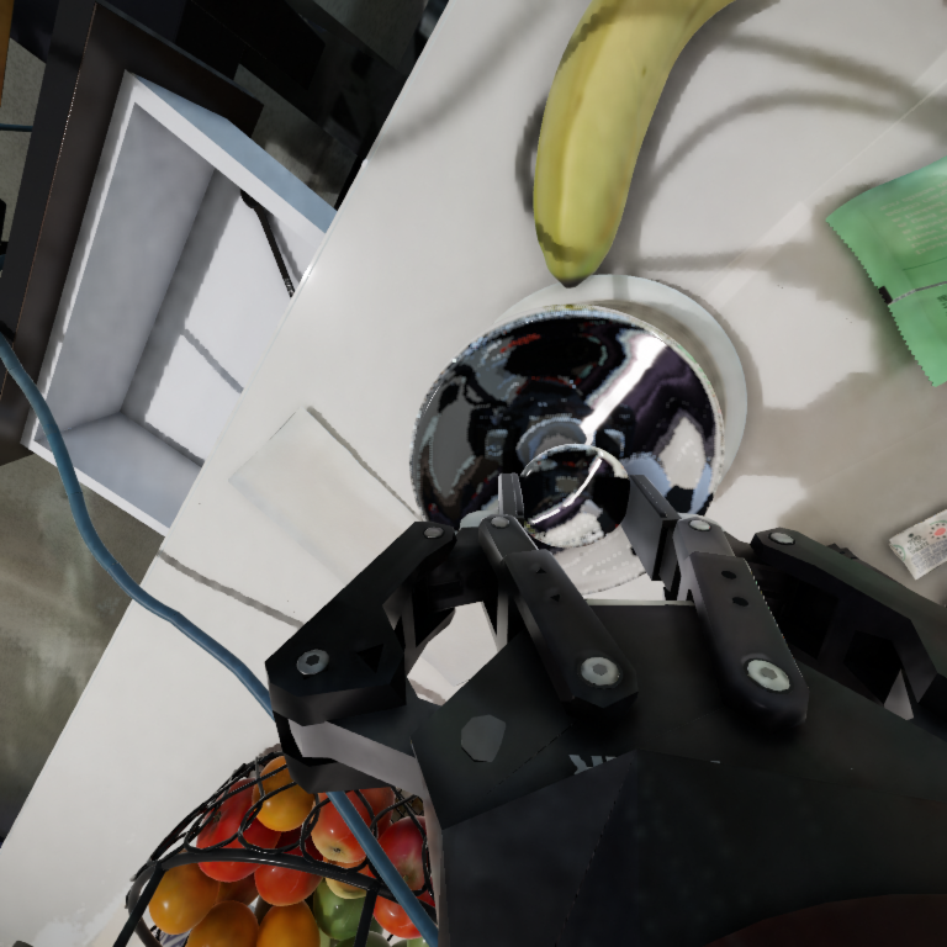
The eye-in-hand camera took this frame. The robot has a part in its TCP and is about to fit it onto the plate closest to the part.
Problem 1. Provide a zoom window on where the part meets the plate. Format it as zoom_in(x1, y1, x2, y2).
zoom_in(220, 180, 810, 770)
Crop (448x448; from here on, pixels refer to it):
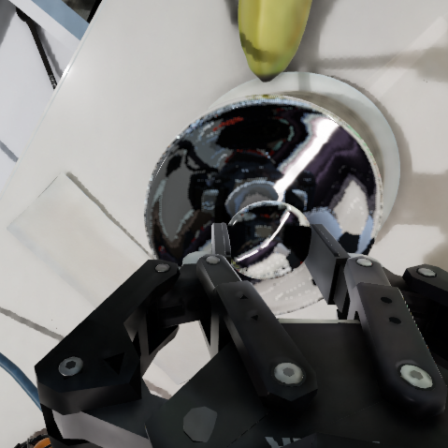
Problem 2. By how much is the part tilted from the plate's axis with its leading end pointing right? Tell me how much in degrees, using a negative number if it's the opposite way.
-4.8
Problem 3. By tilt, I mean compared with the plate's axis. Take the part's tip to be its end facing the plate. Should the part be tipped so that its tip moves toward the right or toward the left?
Its tip should move toward the right.
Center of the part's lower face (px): (257, 212)
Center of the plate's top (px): (282, 190)
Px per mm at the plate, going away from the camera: 1.4
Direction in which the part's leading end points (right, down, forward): [0.04, -0.40, 0.91]
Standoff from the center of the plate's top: 41.8 mm
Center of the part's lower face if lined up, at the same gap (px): (290, 213)
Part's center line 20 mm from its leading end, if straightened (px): (258, 227)
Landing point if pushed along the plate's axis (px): (254, 189)
